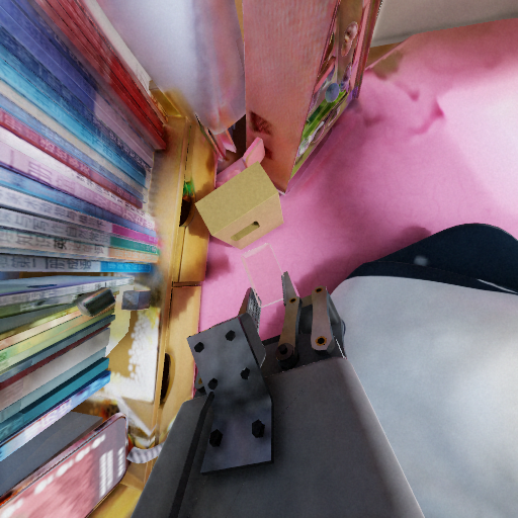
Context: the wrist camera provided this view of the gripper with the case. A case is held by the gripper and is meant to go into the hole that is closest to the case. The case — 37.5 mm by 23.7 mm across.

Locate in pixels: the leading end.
(255, 250)

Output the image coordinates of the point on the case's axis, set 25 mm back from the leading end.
(263, 269)

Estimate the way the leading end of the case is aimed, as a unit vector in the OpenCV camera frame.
[-0.36, -0.89, 0.27]

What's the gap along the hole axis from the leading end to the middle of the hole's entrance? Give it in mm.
34 mm

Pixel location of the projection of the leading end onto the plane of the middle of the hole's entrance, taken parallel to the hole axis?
(242, 226)

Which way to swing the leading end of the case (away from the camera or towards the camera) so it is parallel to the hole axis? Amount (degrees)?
5.9° towards

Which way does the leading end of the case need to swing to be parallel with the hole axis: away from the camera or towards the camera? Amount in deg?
5.9° towards

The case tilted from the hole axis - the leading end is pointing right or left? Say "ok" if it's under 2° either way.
Right

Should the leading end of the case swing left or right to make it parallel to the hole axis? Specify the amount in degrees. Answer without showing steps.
8.2° left

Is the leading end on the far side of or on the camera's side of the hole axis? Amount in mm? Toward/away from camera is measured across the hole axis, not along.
Can't tell exactly from this view: somewhere between 30 mm to the camera's side and 13 mm to the camera's side. A closer look or another angle would help.

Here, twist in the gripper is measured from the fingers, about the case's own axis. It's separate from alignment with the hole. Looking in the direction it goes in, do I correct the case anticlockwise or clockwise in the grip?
anticlockwise

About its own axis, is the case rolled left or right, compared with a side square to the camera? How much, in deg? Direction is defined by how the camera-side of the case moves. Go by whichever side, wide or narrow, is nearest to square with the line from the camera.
5.4° left
